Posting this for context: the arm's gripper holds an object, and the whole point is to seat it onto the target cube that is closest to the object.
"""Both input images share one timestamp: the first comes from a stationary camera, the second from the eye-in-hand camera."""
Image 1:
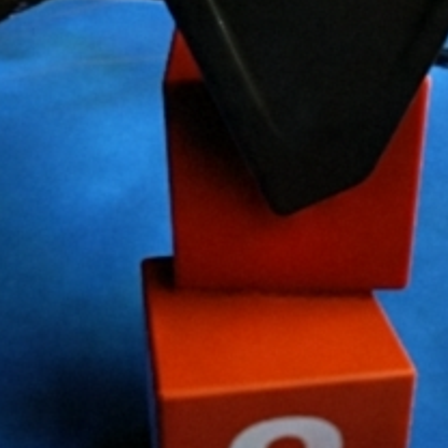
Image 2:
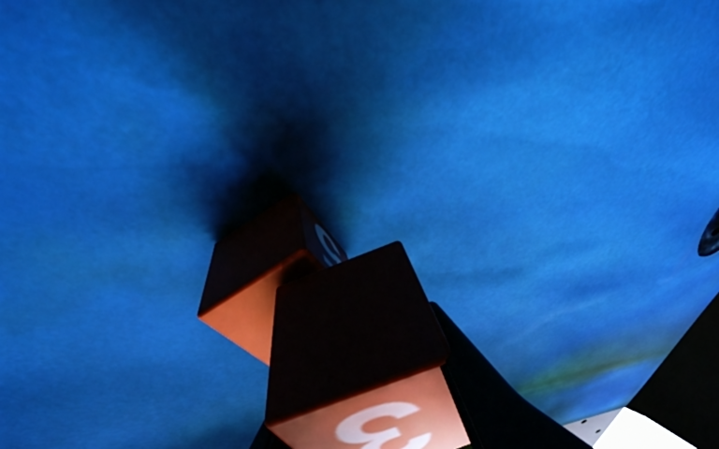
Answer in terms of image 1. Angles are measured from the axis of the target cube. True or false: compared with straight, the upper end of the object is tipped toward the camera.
True
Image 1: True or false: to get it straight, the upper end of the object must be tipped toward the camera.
False
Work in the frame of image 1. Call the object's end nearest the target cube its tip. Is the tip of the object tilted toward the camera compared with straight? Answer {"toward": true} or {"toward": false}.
{"toward": false}
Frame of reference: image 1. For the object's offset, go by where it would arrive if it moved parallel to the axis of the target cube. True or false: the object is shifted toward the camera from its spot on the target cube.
False
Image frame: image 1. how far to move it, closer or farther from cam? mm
closer, 17.0 mm
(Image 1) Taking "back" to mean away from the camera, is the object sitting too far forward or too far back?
too far back
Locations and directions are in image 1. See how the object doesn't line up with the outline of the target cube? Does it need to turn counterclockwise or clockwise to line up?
counterclockwise
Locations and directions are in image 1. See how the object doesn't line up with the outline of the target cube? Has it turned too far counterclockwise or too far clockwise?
clockwise
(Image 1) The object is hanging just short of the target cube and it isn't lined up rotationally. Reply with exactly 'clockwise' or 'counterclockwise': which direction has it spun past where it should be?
clockwise
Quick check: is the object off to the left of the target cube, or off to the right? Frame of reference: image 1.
It's off to the right.
